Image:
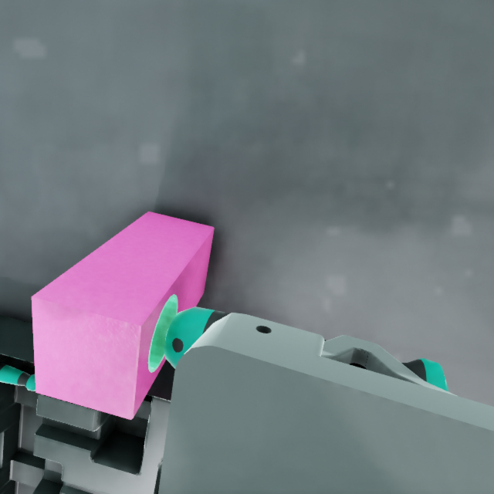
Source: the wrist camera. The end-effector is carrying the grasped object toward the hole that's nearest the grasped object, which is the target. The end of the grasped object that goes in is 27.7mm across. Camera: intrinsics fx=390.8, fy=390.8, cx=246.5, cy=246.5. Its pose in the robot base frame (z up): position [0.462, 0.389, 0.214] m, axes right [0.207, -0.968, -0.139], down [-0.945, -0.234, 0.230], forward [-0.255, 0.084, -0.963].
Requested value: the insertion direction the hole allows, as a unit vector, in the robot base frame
[0.00, 1.00, 0.00]
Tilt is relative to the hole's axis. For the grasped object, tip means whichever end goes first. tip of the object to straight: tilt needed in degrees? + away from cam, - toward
-5.8°
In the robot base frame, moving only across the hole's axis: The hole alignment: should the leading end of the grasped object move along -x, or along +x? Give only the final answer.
+x
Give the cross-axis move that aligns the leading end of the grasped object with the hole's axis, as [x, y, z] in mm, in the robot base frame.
[1.3, 0.0, 2.1]
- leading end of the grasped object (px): (170, 334)
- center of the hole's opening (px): (164, 332)
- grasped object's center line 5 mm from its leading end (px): (181, 337)
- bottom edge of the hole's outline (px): (152, 369)
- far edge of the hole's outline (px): (171, 334)
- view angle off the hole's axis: 76.8°
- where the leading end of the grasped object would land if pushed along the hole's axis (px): (165, 333)
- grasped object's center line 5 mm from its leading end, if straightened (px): (181, 337)
